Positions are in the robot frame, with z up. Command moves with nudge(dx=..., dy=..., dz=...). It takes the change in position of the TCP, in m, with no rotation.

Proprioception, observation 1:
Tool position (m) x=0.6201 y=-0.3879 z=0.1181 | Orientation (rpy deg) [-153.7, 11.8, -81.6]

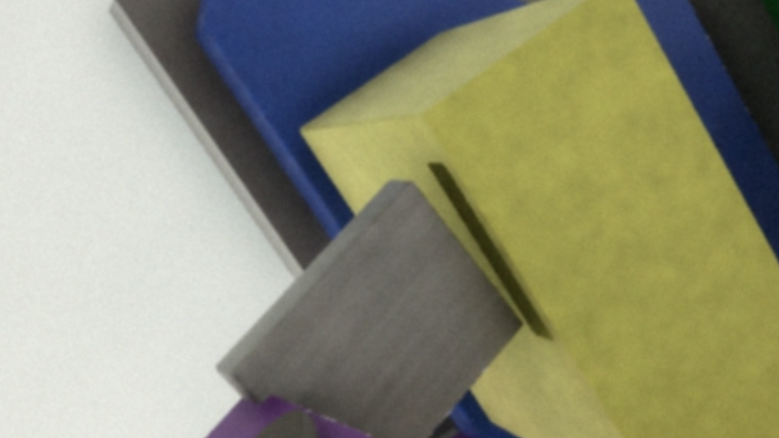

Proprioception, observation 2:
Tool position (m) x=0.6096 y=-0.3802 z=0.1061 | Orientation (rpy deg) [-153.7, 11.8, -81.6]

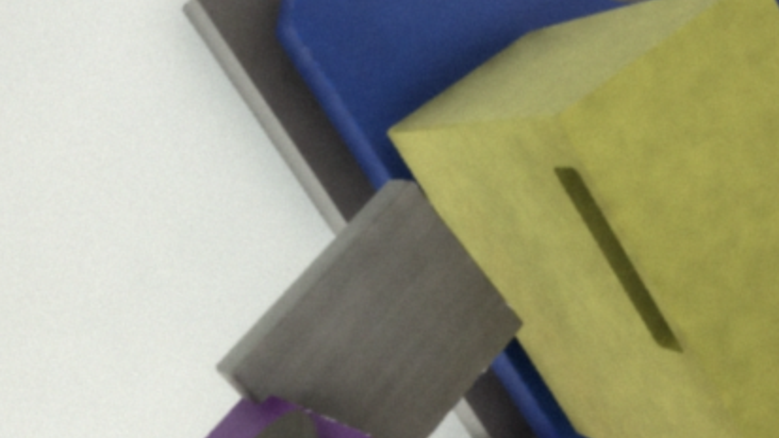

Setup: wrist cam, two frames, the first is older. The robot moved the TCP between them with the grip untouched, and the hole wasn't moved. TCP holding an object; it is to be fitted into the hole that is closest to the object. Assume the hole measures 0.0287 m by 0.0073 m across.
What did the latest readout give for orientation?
[-153.7, 11.8, -81.6]

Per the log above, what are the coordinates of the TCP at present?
x=0.6096 y=-0.3802 z=0.1061

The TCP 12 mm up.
nudge(dx=0.0000, dy=0.0000, dz=0.0120)
